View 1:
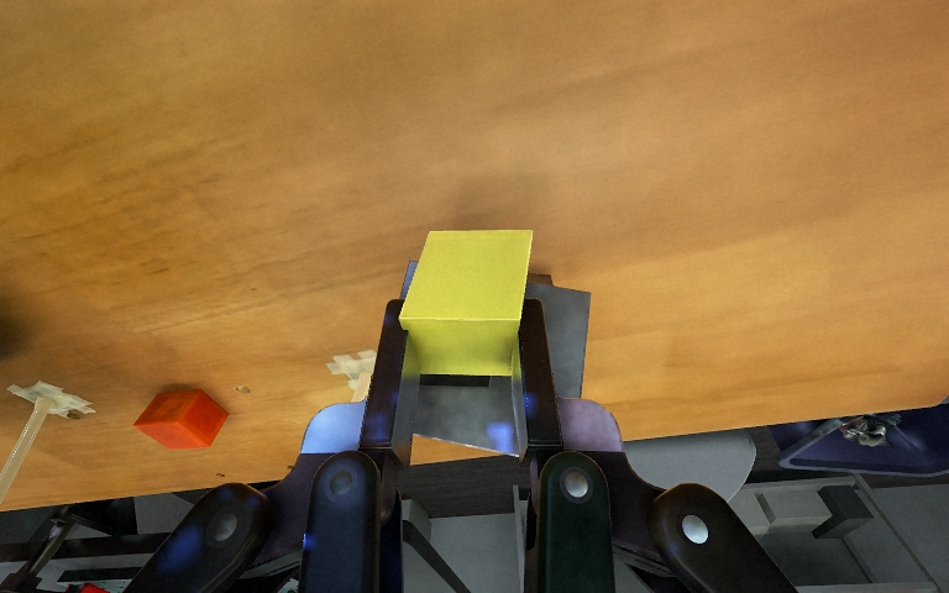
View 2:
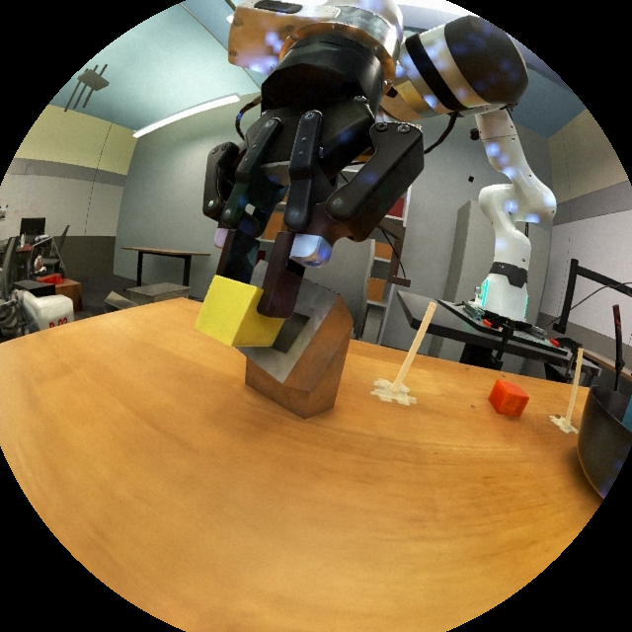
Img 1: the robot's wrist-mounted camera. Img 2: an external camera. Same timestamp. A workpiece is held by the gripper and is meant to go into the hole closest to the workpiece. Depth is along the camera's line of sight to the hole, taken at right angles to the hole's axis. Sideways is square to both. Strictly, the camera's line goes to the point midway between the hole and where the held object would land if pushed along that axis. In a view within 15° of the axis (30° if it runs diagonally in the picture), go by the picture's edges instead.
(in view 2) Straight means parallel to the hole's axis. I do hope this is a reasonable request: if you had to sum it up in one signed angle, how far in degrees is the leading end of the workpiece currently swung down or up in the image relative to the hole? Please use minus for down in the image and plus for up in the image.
+15°
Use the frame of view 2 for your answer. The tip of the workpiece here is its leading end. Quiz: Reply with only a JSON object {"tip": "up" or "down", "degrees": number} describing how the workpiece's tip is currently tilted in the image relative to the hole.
{"tip": "up", "degrees": 15}
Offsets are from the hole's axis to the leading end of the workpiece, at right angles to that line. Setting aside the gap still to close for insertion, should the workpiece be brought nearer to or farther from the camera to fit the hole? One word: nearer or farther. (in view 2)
nearer
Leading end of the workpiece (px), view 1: (474, 334)
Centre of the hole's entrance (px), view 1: (454, 341)
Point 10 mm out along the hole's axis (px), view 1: (452, 335)
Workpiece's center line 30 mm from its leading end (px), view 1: (471, 279)
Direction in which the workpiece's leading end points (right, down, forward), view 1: [0.03, 0.56, 0.83]
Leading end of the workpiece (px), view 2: (263, 317)
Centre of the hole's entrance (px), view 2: (279, 324)
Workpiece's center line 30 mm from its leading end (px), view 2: (226, 310)
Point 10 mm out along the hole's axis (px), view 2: (271, 317)
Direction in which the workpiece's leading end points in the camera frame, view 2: [0.37, 0.11, 0.92]
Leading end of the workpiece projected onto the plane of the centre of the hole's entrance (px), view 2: (269, 322)
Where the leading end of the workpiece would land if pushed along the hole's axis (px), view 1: (474, 339)
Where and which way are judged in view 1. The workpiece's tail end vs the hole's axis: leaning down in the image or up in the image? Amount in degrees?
Up, 15 deg
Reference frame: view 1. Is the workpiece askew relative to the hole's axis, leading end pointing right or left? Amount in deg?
Right, 1 deg
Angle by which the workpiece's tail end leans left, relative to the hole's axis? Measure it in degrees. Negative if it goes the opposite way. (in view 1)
+1
